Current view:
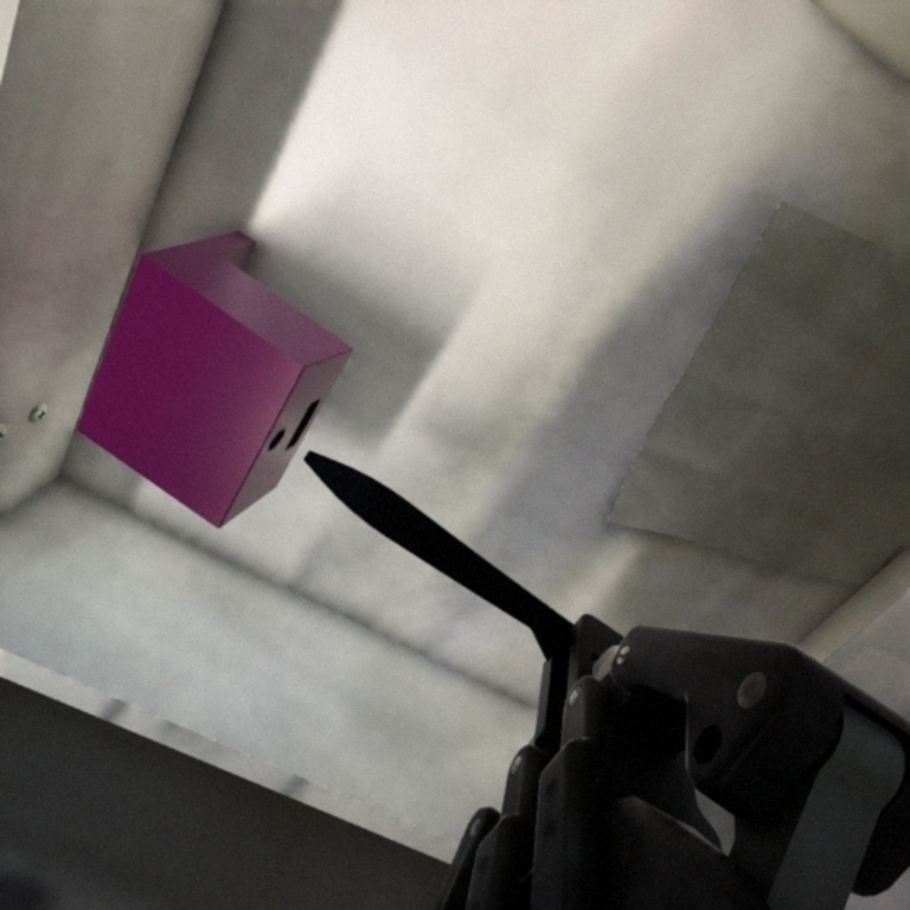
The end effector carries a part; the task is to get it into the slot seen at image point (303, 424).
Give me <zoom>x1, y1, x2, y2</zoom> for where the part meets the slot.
<zoom>220, 330, 460, 570</zoom>
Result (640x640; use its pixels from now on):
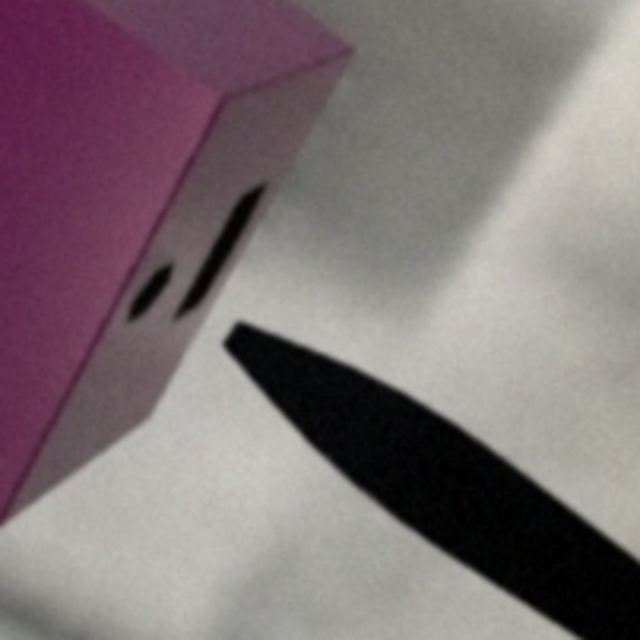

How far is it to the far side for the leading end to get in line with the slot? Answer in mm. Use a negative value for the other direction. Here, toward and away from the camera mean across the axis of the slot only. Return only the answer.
1

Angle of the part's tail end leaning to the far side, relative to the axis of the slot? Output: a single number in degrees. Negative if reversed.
-3

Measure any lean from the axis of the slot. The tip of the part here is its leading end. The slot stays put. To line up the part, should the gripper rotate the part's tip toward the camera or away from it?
Rotate the tip 3° toward the camera.

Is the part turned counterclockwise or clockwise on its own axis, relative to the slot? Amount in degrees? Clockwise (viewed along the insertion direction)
Clockwise, 22°

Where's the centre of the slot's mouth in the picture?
[221, 251]

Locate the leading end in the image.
[230, 332]

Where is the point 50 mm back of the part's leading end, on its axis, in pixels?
[579, 571]

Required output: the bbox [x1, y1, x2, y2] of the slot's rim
[172, 184, 267, 320]

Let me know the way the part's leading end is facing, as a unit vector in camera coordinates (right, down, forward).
[-0.83, -0.56, 0.05]

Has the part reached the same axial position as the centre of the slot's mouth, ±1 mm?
No

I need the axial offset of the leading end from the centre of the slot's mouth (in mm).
7 mm

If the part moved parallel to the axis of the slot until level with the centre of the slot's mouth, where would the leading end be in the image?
[183, 299]

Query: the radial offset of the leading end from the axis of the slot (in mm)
7 mm
